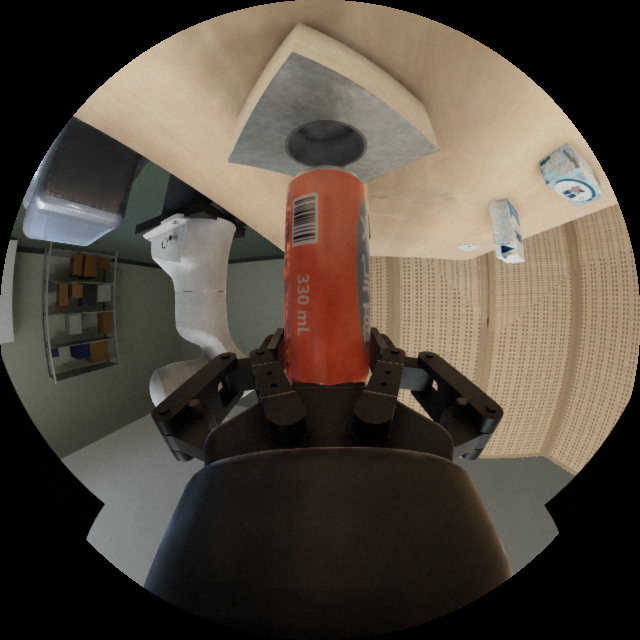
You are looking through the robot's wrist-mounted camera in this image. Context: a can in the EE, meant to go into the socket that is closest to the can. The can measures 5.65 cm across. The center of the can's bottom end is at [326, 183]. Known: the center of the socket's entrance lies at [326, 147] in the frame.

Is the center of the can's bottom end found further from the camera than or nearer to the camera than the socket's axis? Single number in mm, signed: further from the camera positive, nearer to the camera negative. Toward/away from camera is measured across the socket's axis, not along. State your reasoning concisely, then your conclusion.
Leading end at [326, 183], socket at [326, 147]
Gap along the axis ≈ 33.1 mm
Pushed straight in, it lands at [325, 150]
Its miss has a component of 3.0 px further from the camera
Scale that way ≈ 0.76 px/mm
Offset = 3.0 / 0.76 = 3.9 mm
Answer: 3.9
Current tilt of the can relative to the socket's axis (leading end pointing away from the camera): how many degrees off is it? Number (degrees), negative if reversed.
1
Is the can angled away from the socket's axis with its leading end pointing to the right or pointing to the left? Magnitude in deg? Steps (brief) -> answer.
Leading end at [326, 183]
50 mm back along its center line: [327, 246]
If it were straight, that would be at [327, 246]
The difference has a component of 0.2 px to the left
At about 1.49 px/mm, that's 0.2 / 1.49 = 0.1 mm
Its back end leans asin(0.1 / 50) = 0° that way
Answer: 0 deg
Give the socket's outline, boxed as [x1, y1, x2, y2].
[288, 122, 364, 167]
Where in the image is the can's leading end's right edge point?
[359, 184]
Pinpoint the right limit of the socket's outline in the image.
[363, 148]
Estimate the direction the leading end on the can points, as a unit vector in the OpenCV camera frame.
[0.00, -1.00, -0.05]
